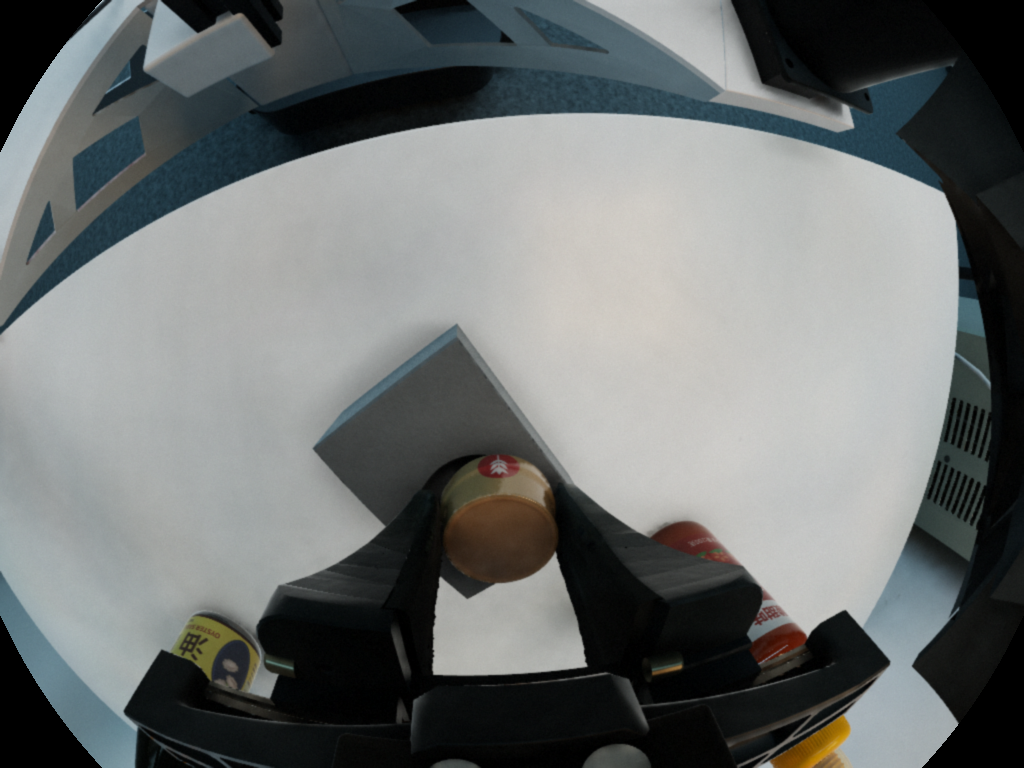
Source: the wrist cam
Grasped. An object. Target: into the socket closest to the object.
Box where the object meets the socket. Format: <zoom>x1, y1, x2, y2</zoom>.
<zoom>360, 320, 660, 620</zoom>
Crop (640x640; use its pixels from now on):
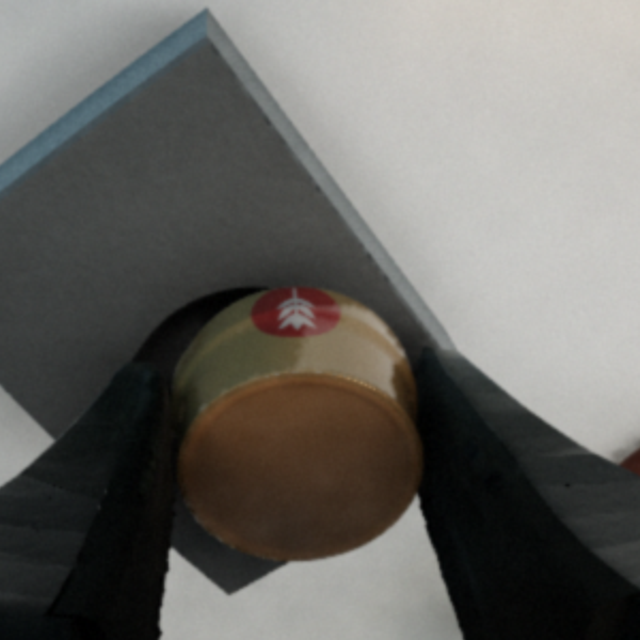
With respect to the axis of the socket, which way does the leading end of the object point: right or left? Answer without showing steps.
Right
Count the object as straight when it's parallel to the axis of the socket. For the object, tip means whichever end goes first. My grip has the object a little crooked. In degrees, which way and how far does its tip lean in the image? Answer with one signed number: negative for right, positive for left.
-3°
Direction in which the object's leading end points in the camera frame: [-0.08, -0.25, 0.96]
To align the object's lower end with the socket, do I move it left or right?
Left
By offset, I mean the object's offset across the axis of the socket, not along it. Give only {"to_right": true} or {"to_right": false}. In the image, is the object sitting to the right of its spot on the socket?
{"to_right": true}
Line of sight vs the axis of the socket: 33 deg
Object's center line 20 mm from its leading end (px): [300, 469]
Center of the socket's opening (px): [250, 403]
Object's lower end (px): [292, 390]
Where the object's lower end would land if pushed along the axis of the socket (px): [290, 378]
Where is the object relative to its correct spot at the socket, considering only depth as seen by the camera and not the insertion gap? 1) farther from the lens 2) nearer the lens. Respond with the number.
2
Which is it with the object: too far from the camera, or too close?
Too close to the camera, 3.5 mm.
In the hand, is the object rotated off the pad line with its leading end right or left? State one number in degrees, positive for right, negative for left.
0
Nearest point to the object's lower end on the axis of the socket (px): [252, 415]
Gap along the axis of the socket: 3.4 mm
